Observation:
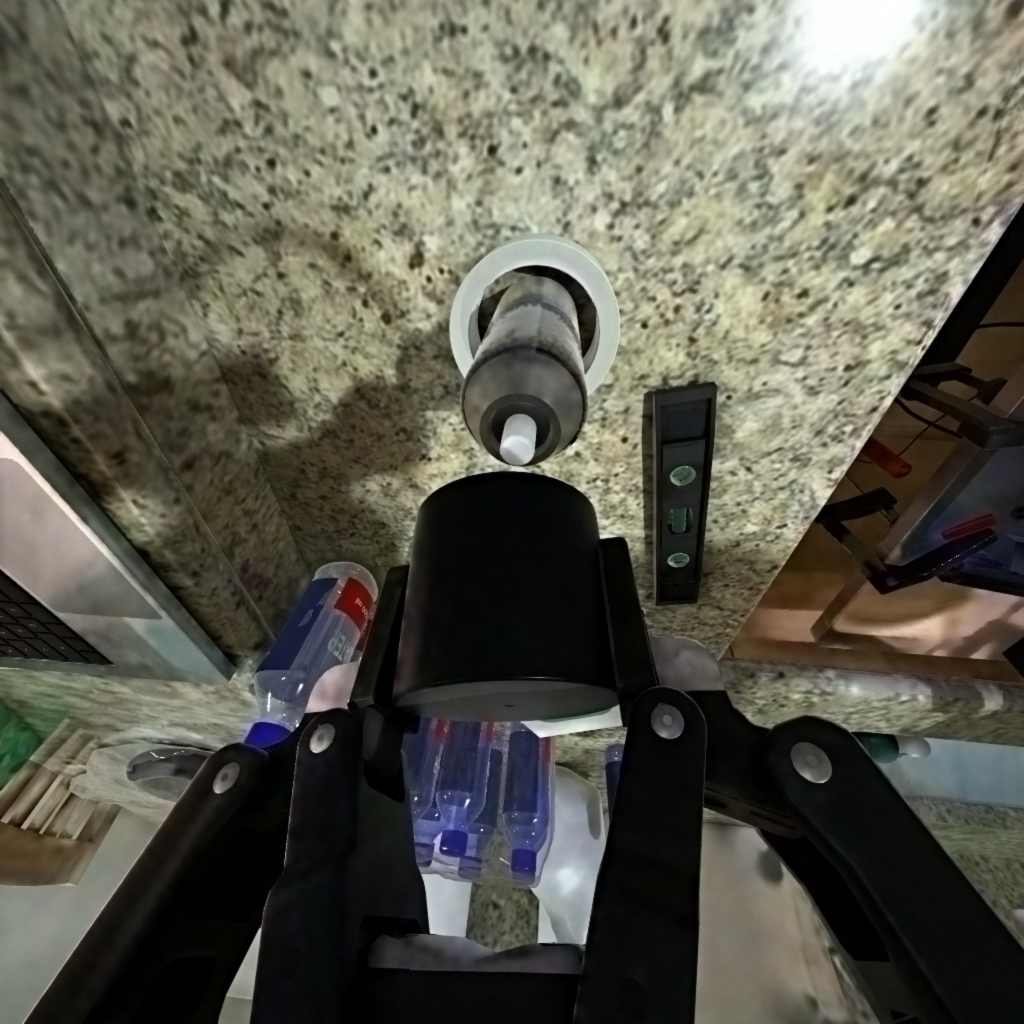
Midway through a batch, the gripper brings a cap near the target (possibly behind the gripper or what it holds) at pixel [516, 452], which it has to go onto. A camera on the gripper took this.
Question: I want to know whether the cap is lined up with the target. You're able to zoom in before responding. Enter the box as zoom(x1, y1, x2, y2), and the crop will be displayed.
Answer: zoom(380, 330, 730, 680)
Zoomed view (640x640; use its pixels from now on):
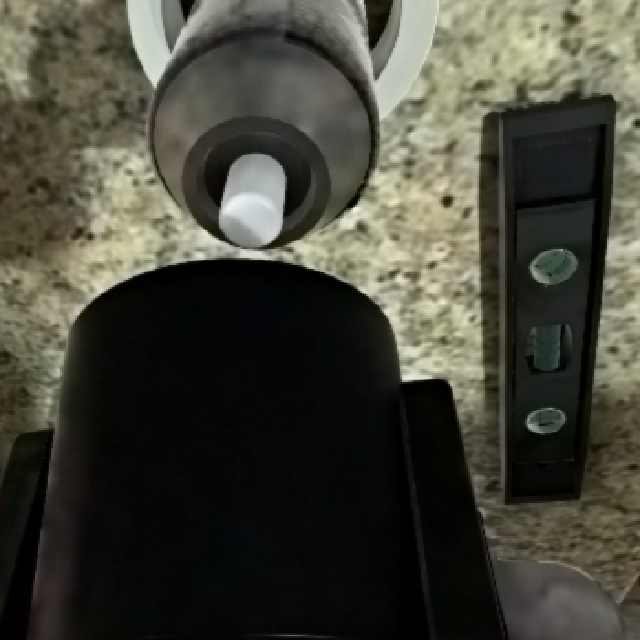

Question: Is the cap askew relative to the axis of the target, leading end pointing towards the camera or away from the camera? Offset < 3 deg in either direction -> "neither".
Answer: towards

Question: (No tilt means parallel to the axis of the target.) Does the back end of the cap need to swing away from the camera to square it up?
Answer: No

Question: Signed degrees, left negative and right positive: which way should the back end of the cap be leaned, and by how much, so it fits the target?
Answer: -8°

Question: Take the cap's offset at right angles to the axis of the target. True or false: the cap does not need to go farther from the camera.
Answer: True

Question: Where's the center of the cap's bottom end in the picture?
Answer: (231, 362)

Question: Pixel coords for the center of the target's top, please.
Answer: (250, 223)

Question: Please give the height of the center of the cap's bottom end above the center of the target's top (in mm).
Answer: 32 mm

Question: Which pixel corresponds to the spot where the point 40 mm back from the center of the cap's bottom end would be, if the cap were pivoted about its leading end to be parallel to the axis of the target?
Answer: (198, 590)

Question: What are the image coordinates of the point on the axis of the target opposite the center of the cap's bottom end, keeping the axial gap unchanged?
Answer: (233, 334)

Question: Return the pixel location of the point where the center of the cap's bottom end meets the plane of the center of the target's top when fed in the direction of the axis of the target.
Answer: (248, 249)

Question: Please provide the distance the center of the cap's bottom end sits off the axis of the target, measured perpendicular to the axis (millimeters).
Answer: 6 mm
